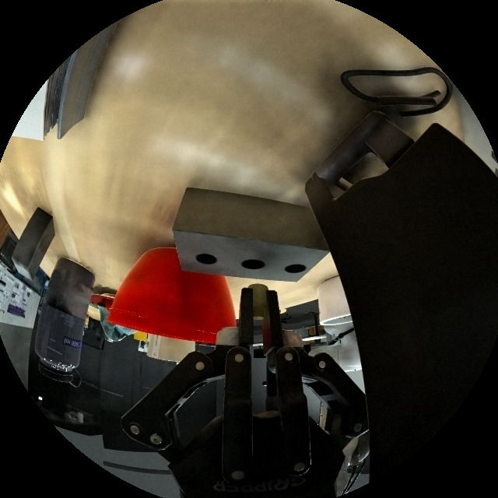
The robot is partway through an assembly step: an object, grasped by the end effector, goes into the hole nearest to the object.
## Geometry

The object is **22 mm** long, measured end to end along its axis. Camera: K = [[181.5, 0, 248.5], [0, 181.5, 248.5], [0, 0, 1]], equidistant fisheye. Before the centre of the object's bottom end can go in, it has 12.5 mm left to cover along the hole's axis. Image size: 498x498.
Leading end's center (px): [257, 287]
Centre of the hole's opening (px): [253, 264]
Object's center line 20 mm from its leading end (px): [257, 315]
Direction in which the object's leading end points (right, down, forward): [0.03, -0.77, 0.64]
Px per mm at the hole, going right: 1.5
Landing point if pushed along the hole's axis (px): [257, 270]
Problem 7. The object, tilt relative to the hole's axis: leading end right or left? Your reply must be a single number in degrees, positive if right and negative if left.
1
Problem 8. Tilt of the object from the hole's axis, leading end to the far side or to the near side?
Far side
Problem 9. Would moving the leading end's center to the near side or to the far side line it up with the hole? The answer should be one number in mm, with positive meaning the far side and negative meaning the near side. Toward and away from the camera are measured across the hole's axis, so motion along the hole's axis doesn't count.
-9
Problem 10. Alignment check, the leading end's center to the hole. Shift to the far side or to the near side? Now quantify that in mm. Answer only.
Near side, 9 mm
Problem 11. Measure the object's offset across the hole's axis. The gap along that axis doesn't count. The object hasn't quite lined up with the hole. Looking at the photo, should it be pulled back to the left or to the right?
It should be pulled back to the left.
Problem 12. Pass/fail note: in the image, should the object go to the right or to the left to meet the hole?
To the left
